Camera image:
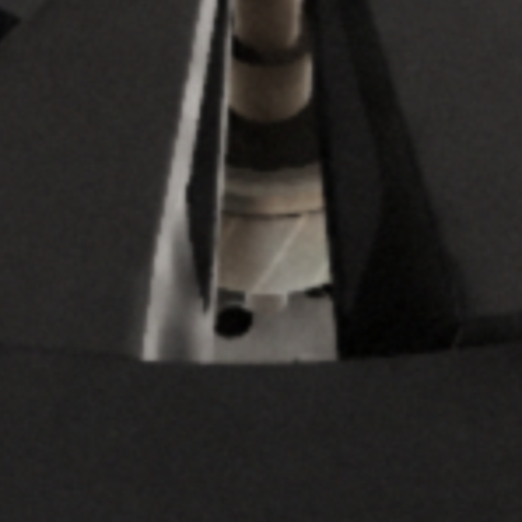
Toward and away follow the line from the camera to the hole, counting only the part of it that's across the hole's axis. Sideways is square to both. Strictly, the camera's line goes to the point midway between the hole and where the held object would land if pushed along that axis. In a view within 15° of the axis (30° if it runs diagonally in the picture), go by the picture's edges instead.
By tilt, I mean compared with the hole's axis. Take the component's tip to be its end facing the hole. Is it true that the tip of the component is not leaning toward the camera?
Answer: No
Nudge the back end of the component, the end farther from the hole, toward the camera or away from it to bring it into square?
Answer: Toward the camera
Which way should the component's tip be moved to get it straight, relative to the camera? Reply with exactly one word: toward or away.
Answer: away
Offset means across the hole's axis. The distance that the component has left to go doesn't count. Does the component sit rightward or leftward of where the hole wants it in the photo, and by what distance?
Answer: Rightward, 7.9 mm
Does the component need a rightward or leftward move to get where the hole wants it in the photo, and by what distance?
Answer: Leftward, 7.9 mm
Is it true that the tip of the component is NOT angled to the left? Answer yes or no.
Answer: no
